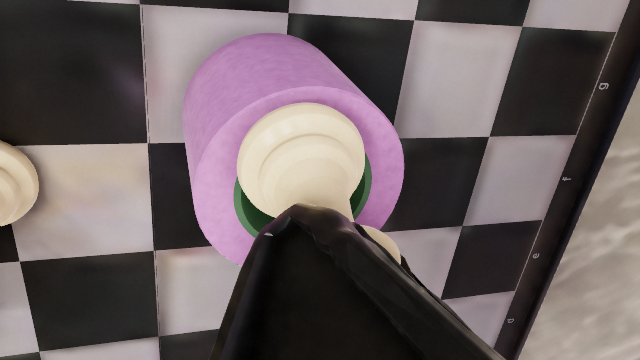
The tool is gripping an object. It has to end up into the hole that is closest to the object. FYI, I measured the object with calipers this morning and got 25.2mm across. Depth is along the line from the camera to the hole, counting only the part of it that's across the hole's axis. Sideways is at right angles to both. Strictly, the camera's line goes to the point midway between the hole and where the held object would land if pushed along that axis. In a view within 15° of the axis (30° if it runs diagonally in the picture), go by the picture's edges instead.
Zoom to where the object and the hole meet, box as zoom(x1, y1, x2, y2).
zoom(120, 0, 450, 330)
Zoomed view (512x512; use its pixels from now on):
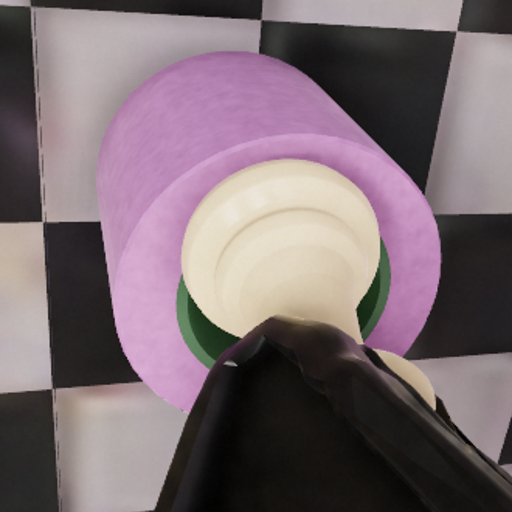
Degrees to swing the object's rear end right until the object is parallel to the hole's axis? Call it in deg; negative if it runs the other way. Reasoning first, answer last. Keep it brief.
Leading end at (279, 245)
10 mm back along its center line: (296, 289)
If it were straight, that would be at (300, 284)
The difference has a component of 5.9 px left
At about 8.51 px/mm, that's 5.9 / 8.51 = 0.7 mm
Its rear end leans asin(0.7 / 10) = 4° that way, so its leading end points right
Answer: 4
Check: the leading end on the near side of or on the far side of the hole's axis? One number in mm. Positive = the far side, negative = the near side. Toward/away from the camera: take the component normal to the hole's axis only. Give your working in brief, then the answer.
Leading end at (279, 245), hole at (287, 296)
Gap along the axis ≈ 1.7 mm
Pushed straight in, it lands at (275, 239)
Its miss has a component of 56.2 px to the near side
Scale that way ≈ 6.33 px/mm
Offset = 56.2 / 6.33 = 8.9 mm
Answer: -8.9
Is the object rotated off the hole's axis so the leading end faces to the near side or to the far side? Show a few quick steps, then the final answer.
Leading end at (279, 245)
10 mm back along its center line: (296, 289)
If it were straight, that would be at (300, 284)
The difference has a component of 2.6 px to the far side
At about 7.01 px/mm, that's 2.6 / 7.01 = 0.4 mm
Its rear end leans asin(0.4 / 10) = 2° that way, so its leading end points to the near side
Answer: near side
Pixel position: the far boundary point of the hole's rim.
(322, 364)
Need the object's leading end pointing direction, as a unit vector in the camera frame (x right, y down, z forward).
[-0.23, -0.55, 0.80]
